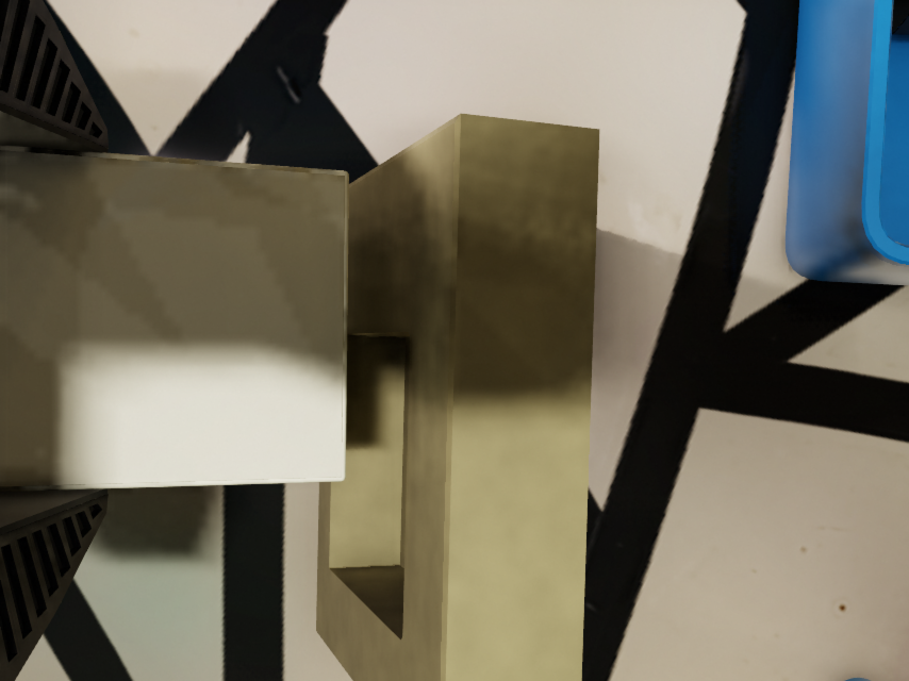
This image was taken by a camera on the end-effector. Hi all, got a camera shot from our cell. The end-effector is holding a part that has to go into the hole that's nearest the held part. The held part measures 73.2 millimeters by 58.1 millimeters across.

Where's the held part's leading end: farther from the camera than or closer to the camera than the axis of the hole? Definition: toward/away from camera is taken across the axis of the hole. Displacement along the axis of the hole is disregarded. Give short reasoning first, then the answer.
Leading end at (313, 326), hole at (363, 467)
Gap along the axis ≈ 13.1 mm
Pushed straight in, it lands at (372, 328)
Its miss has a component of 7.1 px closer to the camera
Scale that way ≈ 1.0 px/mm
Offset = 7.1 / 1.0 = 7.1 mm
=> closer
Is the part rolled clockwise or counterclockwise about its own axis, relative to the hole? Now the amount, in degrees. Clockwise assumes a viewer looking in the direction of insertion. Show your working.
Across its leading end, its midline runs from (311, 458) to (314, 190)
Matched to the hole, that would run from (312, 459) to (313, 191)
So it's rolled about 1° clockwise
=> 1° clockwise
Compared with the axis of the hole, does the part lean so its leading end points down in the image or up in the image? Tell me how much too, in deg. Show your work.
Leading end at (313, 326)
50 mm back along its center line: (61, 320)
If it were straight, that would be at (61, 316)
The difference has a component of 4.1 px down in the image
At about 5.0 px/mm, that's 4.1 / 5.0 = 0.8 mm
Its back end leans asin(0.8 / 50) = 1° that way, so its leading end points up in the image
=> 1° up
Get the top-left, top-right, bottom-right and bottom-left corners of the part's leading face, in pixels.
(286, 206), (350, 170), (347, 482), (285, 441)
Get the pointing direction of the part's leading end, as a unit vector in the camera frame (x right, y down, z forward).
[0.93, -0.01, 0.38]
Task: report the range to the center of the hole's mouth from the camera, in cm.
25.6 cm
